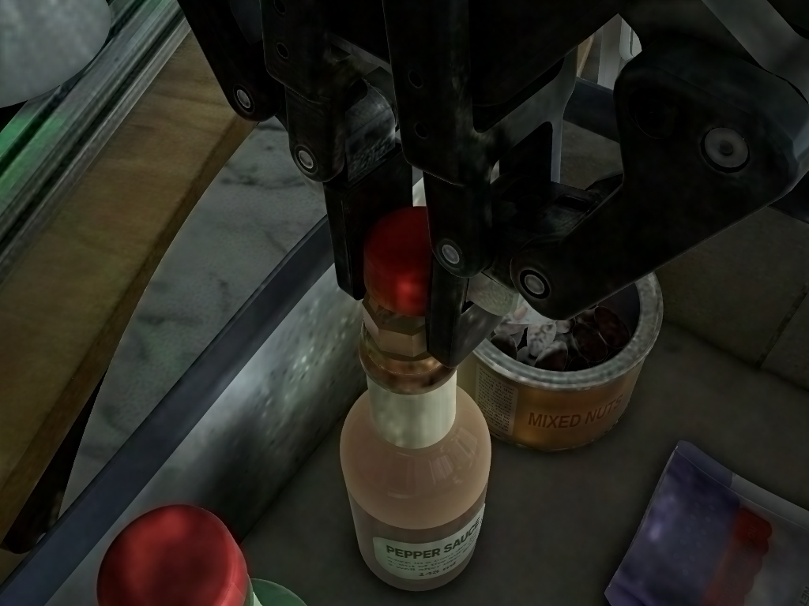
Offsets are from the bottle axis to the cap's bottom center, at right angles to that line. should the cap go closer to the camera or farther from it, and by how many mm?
closer to the camera, 4.1 mm
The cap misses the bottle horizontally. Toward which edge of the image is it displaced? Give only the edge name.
right
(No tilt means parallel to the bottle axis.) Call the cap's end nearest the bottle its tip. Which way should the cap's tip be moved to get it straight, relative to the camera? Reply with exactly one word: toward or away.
away
